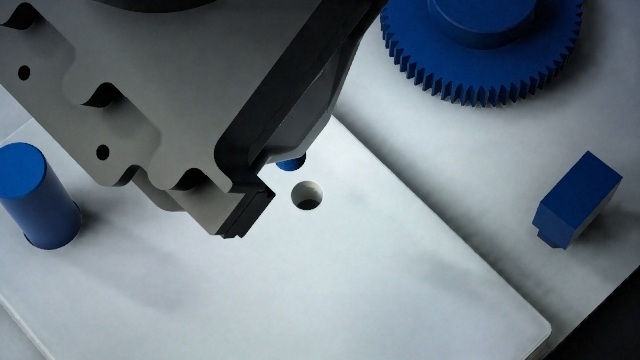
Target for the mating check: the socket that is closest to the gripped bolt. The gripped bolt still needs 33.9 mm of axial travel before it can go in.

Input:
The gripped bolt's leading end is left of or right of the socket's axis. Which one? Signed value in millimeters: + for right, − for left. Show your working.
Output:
Leading end at [290, 156], socket at [307, 195]
Gap along the axis ≈ 33.9 mm
Pushed straight in, it lands at [297, 206]
Its miss has a component of 11.3 px left
Scale that way ≈ 3.51 px/mm
Offset = 11.3 / 3.51 = 3.2 mm
=> -3.2
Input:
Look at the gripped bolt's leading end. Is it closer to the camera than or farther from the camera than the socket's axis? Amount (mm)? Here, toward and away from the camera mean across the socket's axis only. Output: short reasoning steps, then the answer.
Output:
Leading end at [290, 156], socket at [307, 195]
Gap along the axis ≈ 33.9 mm
Pushed straight in, it lands at [297, 206]
Its miss has a component of 10.0 px closer to the camera
Scale that way ≈ 3.24 px/mm
Offset = 10.0 / 3.24 = 3.1 mm
=> closer, 3.1 mm
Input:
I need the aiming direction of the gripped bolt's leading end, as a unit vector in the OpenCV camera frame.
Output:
[0.02, 0.40, 0.92]
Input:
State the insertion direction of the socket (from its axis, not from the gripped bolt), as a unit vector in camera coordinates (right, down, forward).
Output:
[0.03, 0.40, 0.92]
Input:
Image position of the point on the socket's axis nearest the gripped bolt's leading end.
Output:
[301, 144]
